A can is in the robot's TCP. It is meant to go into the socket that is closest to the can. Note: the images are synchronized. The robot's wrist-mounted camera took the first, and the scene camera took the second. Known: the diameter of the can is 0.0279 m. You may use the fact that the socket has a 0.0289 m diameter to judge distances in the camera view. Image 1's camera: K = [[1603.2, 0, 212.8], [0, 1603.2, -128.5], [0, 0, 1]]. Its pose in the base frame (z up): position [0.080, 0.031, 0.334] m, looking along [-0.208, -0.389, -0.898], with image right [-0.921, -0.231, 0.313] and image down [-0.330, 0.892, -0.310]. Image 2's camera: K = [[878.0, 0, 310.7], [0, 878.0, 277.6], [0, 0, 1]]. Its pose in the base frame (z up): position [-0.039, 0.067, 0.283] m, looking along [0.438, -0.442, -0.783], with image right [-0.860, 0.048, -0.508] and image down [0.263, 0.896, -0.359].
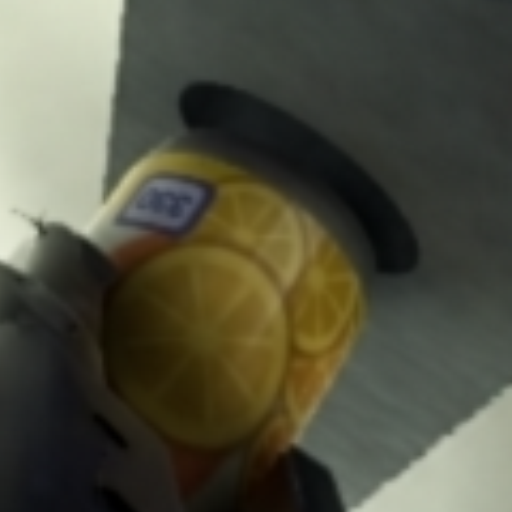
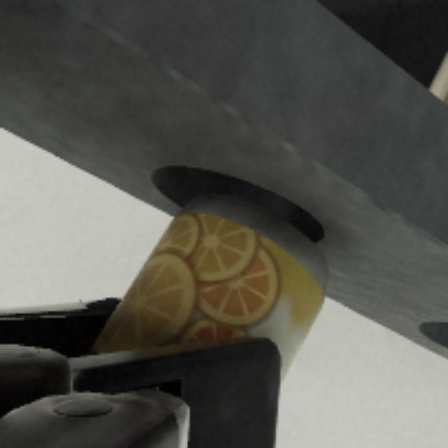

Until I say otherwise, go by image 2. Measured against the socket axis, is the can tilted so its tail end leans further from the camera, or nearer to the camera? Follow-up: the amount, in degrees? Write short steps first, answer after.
If it were straight, the can would be seen about 76° from end-on
It's seen about 66° from end-on
Its tail end leans 76 - 66 = 10° nearer to the camera, so its leading end points further from the camera
So: 10° nearer

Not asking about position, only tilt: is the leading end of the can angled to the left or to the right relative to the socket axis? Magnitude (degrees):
10° right

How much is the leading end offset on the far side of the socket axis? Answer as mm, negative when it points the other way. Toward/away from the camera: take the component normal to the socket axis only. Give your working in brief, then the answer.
Image 2: leading end at [259, 244], socket at [237, 207]
Image 1: leading end at [262, 222], socket at [295, 180]
Let g be the gap along the axis, d the offset away from image 2's camera, and s the offset to the right in image 2
s ≈ 5.1 mm
In image 2 it looks 4.4 mm out along the axis: 0.96 g + 0.28 d - 0.01 s = 4.4
In image 1 it looks -0.2 mm across the axis (right is positive): -0.8 d + 0.59 s = -0.2
Solving: g = 3.5 mm, d = 4.0 mm
So: 4.0
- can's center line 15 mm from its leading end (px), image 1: [187, 334]
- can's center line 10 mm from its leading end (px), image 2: [230, 294]
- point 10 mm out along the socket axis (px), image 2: [217, 265]
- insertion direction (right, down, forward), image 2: [0.30, -0.93, 0.23]
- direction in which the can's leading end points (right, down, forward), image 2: [0.43, -0.81, 0.41]
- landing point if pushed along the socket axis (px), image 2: [265, 224]
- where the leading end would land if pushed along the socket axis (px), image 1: [281, 196]
